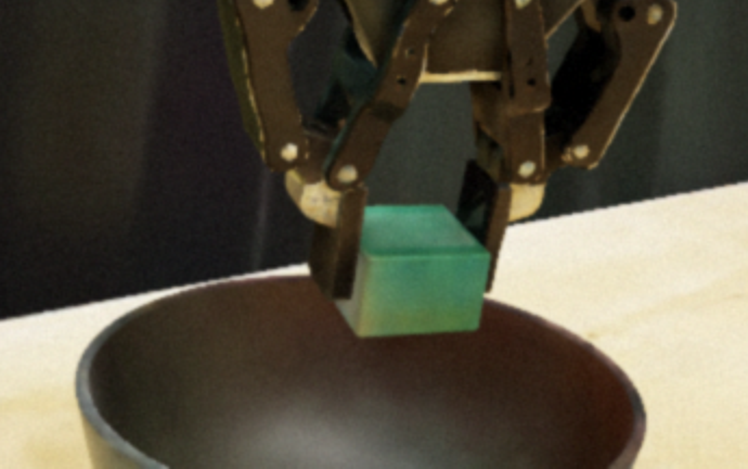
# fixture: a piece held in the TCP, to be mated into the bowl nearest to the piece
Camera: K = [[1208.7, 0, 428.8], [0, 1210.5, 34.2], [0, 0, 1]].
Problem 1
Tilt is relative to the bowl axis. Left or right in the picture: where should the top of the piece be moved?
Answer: Left

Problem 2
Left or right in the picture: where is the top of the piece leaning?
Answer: Right

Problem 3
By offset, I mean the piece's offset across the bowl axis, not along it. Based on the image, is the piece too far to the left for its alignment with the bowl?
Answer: No

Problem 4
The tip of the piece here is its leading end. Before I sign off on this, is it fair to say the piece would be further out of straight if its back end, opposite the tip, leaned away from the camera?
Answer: No

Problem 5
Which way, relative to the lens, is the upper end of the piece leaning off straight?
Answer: Toward the lens

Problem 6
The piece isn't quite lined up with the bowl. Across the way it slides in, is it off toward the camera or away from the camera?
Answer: away

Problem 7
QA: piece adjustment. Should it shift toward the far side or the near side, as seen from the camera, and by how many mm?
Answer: Near side, 12.5 mm

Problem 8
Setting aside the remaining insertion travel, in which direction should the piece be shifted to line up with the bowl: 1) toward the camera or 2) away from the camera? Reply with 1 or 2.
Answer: 1
